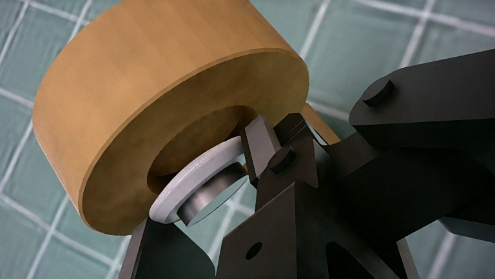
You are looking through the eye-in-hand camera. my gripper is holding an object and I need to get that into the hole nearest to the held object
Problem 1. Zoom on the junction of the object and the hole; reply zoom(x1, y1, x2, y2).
zoom(70, 49, 300, 279)
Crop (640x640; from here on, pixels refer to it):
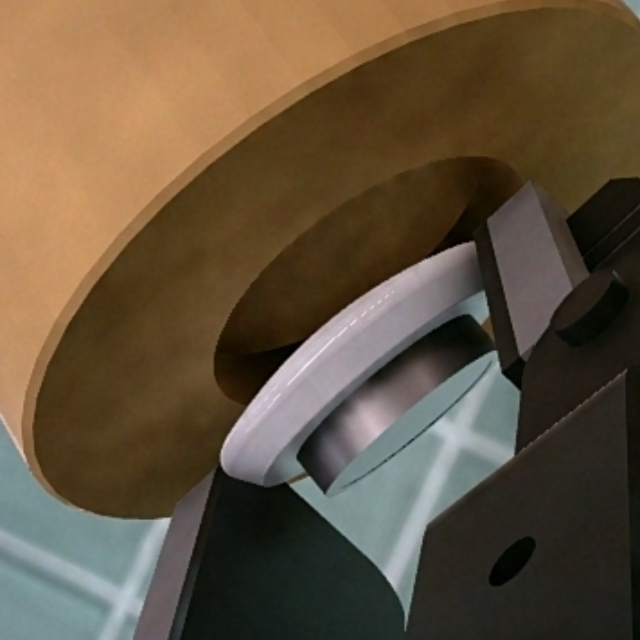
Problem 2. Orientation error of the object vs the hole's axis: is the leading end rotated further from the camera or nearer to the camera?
nearer
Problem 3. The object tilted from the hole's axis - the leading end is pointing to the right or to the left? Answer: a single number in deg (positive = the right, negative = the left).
-4
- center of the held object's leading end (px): (336, 327)
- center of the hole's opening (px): (375, 287)
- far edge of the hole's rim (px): (414, 346)
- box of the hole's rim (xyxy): [214, 157, 524, 407]
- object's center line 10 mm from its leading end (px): (409, 416)
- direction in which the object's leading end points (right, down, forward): [-0.64, -0.75, 0.17]
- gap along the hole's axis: 1.3 mm
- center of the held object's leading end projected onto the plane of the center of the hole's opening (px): (328, 316)
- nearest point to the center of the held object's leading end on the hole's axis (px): (383, 298)
